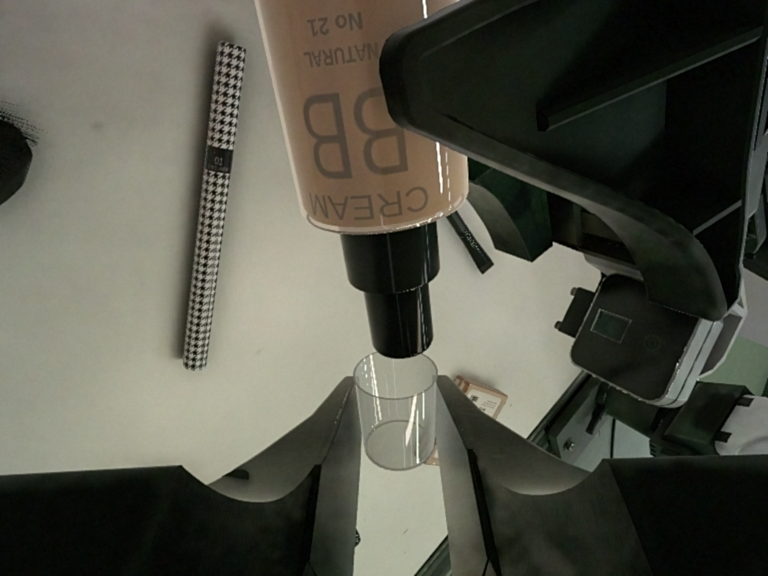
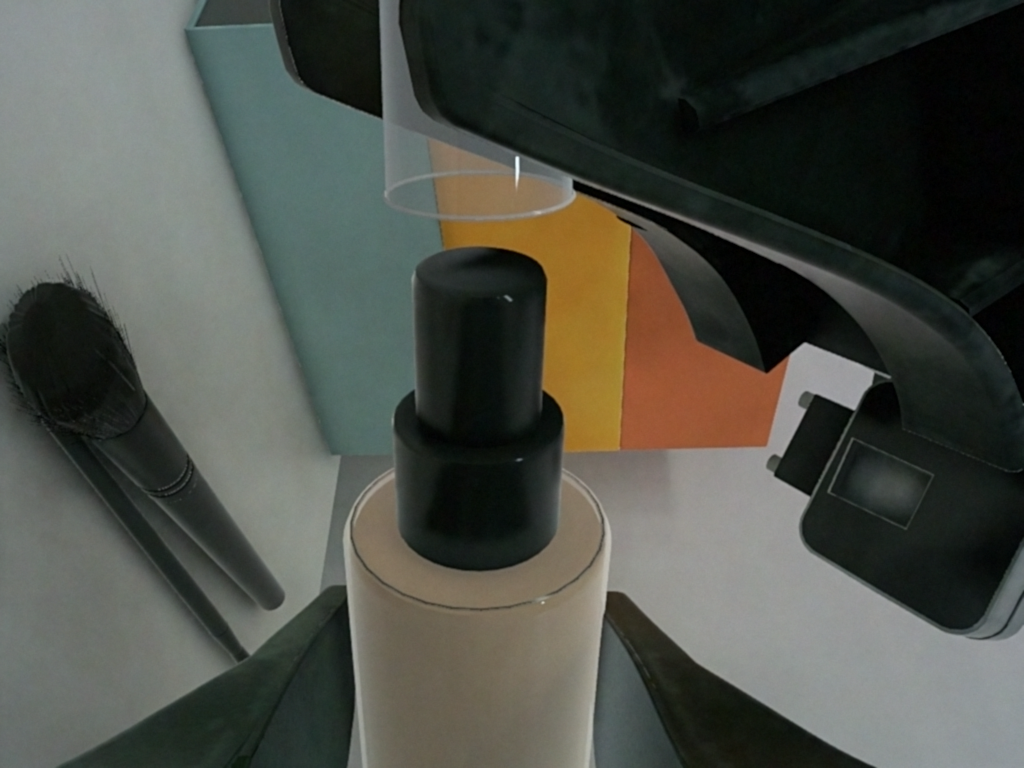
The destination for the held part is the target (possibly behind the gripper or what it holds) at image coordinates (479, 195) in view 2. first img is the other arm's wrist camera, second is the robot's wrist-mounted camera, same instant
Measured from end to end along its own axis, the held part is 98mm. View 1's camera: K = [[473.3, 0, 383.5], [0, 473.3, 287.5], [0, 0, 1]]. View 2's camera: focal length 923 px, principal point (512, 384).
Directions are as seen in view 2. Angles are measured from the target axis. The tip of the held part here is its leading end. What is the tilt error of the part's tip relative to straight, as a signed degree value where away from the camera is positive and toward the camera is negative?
-5°
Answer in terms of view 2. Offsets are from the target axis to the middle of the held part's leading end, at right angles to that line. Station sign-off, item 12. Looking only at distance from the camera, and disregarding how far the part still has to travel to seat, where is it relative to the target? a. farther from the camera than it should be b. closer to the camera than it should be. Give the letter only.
b
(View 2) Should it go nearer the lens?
No
